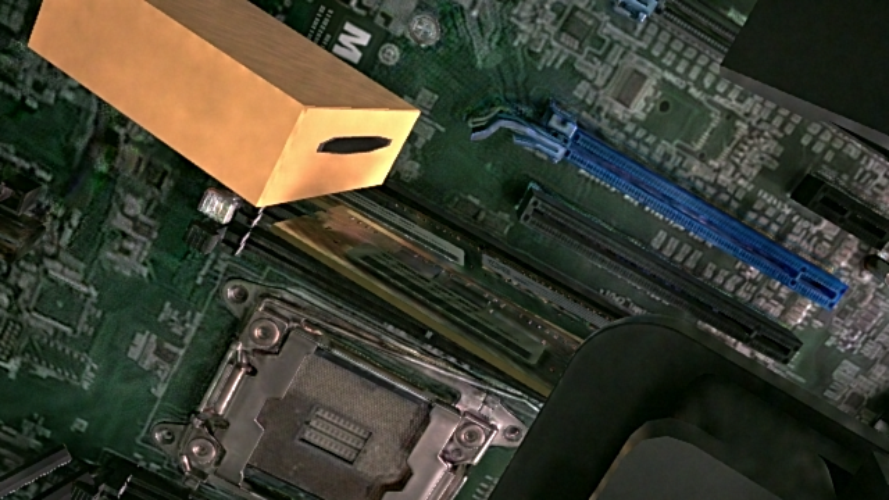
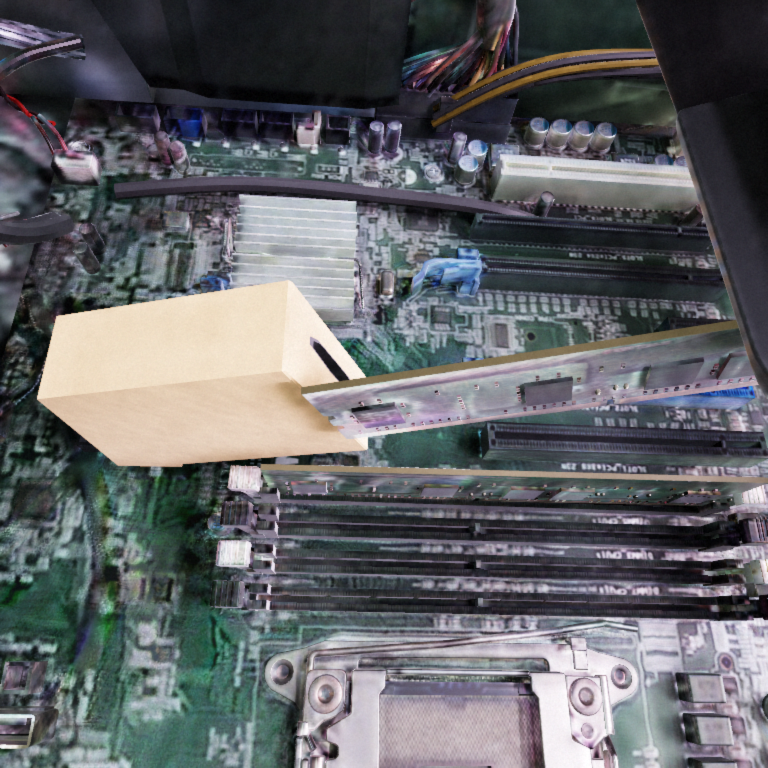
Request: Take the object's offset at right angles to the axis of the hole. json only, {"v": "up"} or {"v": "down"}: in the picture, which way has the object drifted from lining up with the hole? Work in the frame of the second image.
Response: {"v": "down"}
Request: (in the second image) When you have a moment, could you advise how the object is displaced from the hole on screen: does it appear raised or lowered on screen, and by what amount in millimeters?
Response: Lowered, 10.1 mm
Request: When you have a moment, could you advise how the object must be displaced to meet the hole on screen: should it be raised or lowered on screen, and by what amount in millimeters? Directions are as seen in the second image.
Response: Raised, 10.1 mm
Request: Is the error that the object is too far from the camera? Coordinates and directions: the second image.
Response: No
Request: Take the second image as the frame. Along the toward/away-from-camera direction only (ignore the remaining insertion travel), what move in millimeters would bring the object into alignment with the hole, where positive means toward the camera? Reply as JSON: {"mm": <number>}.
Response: {"mm": -15.9}
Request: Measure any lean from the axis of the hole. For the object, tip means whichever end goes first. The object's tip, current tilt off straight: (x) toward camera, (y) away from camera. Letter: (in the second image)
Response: x
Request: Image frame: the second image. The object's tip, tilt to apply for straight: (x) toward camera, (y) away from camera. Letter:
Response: y
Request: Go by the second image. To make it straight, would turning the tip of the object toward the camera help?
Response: No
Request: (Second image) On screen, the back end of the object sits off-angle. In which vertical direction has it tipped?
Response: Up
